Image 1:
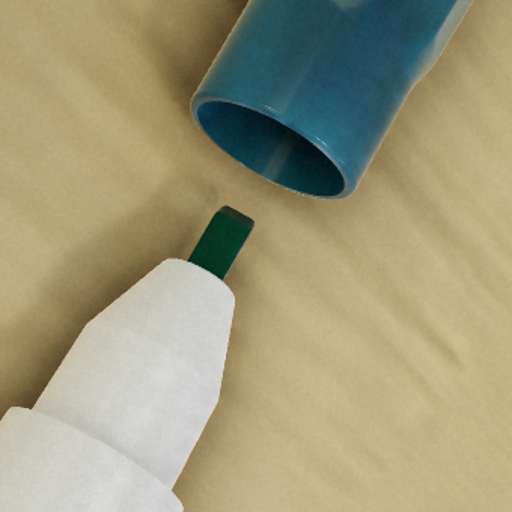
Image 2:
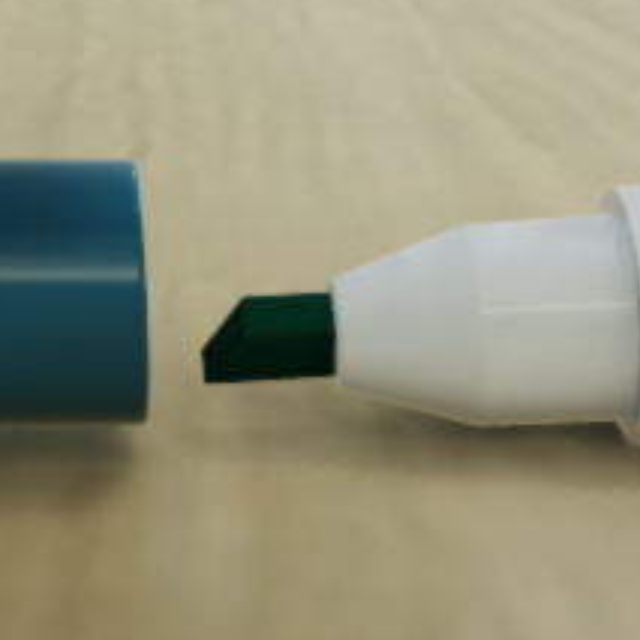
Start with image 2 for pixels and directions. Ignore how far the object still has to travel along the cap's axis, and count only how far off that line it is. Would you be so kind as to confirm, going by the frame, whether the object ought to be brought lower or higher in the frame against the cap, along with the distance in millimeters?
Higher, 3.4 mm
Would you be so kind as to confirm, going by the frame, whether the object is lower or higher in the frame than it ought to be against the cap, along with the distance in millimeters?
Lower, 3.4 mm
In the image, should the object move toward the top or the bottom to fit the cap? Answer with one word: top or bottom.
top
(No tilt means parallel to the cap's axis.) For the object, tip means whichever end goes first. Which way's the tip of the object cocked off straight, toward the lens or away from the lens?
Away
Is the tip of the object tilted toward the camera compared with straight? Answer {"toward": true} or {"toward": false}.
{"toward": false}
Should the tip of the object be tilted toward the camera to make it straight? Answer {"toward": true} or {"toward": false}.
{"toward": true}
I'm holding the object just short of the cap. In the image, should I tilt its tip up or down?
Up
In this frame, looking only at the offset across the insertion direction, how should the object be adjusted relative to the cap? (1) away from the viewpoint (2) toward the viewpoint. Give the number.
2
